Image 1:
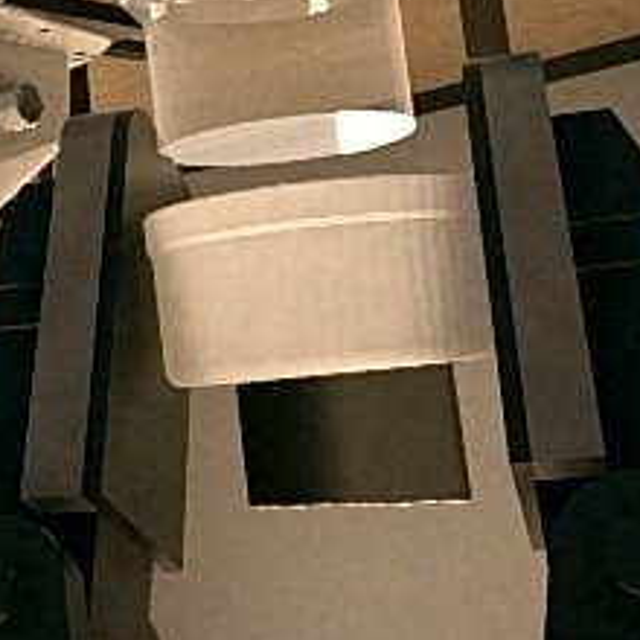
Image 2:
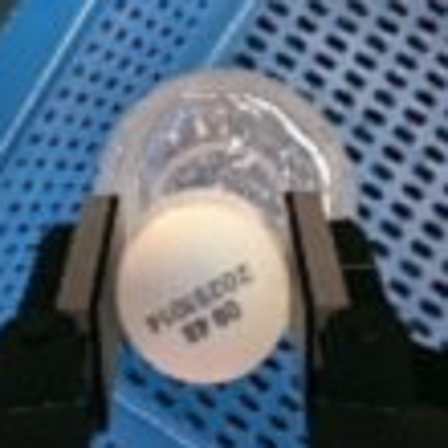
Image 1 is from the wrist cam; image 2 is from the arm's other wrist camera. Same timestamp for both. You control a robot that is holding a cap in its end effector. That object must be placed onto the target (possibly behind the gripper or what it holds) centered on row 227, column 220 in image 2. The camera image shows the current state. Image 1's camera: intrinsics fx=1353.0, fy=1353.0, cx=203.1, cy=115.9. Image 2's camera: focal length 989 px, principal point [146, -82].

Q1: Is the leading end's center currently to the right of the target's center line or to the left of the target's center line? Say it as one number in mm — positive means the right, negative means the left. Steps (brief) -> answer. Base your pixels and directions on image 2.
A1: Leading end at [204, 275], target at [220, 227]
Gap along the axis ≈ 7.3 mm
Pushed straight on, it lands at [205, 268]
Its miss has a component of 15.5 px to the left
Scale that way ≈ 5.37 px/mm
Offset = 15.5 / 5.37 = 2.9 mm
Final answer: -2.9
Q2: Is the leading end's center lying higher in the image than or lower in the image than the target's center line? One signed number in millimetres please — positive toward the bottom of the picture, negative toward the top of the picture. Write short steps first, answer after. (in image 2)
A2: Leading end at [204, 275], target at [220, 227]
Gap along the axis ≈ 7.3 mm
Pushed straight on, it lands at [205, 268]
Its miss has a component of 41.5 px toward the bottom of the picture
Scale that way ≈ 5.58 px/mm
Offset = 41.5 / 5.58 = 7.4 mm
Final answer: +7.4
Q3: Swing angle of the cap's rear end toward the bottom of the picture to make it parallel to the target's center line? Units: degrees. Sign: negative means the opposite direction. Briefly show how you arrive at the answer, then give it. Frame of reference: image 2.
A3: Leading end at [204, 275]
10 mm back along its center line: [202, 286]
If it were straight, that would be at [202, 286]
The difference has a component of 0.1 px toward the top of the picture
At about 6.21 px/mm, that's 0.1 / 6.21 = 0.0 mm
Its rear end leans asin(0.0 / 10) = 0° that way
Final answer: 0
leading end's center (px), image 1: [312, 203]
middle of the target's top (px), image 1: [285, 141]
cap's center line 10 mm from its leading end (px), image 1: [325, 315]
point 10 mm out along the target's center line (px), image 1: [298, 244]
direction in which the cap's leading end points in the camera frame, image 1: [-0.10, -0.98, 0.19]
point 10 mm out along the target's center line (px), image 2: [219, 235]
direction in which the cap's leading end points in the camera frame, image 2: [0.08, 0.17, 0.98]
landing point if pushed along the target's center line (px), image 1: [302, 124]
